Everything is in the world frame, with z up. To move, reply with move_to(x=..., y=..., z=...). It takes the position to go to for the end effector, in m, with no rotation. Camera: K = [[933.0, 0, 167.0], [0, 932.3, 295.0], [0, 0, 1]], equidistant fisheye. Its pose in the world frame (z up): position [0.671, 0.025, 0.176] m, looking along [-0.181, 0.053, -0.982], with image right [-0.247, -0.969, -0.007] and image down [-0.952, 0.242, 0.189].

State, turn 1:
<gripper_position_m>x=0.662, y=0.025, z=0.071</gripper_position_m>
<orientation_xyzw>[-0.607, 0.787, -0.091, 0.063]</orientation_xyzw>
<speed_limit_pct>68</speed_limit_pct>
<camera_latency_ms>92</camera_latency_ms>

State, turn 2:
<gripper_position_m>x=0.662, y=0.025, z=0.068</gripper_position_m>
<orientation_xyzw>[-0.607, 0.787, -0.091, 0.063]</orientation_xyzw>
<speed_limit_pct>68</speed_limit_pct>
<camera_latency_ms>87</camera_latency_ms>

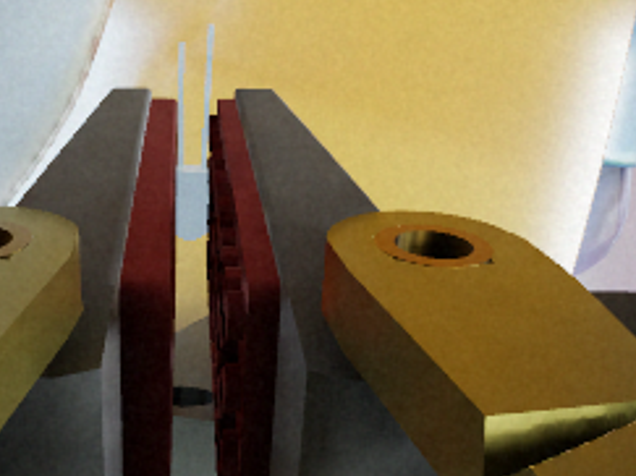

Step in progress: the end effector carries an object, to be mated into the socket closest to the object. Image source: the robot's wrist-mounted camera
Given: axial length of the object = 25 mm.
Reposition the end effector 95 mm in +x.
move_to(x=0.757, y=0.025, z=0.068)
